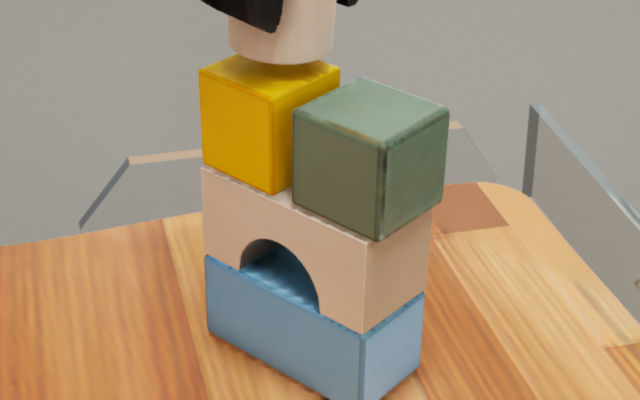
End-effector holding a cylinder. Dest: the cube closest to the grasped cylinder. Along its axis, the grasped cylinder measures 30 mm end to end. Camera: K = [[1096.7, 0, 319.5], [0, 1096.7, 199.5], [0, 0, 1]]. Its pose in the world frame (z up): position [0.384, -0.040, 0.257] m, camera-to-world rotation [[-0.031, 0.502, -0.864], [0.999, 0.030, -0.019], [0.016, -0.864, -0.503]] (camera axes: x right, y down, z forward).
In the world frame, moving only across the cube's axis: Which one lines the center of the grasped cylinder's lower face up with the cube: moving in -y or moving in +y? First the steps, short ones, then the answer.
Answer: Move right ≈ -2.8 mm, along [-0.07, 1.00, 0.00]
Move away from the camera ≈ -3.1 mm, along [-1.00, -0.07, 0.00]
y: -2.8 × 1.0 + -3.1 × -0.07 = -2.6 mm
Answer: -y

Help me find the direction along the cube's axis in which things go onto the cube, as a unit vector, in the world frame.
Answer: [0.00, 0.00, -1.00]

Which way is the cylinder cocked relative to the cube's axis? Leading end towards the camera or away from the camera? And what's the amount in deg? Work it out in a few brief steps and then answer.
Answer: Leading end at [279, 43]
10 mm back along its center line: [282, 8]
If it were straight, that would be at [279, 8]
The difference has a component of 0.4 px towards the camera
At about 1.32 px/mm, that's 0.4 / 1.32 = 0.3 mm
Its tail end leans asin(0.3 / 10) = 2° that way, so its leading end points away from the camera
Answer: 2° away

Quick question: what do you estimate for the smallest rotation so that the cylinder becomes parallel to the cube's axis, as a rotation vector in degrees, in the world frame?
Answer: [4, -1, 0]

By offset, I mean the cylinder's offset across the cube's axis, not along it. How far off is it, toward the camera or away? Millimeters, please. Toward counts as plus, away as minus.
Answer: -3.1 mm

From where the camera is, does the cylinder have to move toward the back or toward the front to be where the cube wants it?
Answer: front

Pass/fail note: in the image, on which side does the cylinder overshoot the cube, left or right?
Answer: Right

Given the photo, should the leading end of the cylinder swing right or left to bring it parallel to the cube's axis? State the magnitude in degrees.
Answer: 3° right

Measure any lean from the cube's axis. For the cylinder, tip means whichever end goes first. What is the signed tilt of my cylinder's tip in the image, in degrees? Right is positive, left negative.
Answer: -3°

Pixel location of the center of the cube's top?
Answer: [269, 67]

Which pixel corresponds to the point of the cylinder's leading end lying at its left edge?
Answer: [227, 40]

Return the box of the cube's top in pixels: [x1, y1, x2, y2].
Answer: [196, 39, 342, 97]

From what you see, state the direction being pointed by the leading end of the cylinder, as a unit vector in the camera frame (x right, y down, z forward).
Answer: [-0.08, 0.85, 0.52]

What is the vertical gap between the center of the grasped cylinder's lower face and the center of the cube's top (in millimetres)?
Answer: 5.7
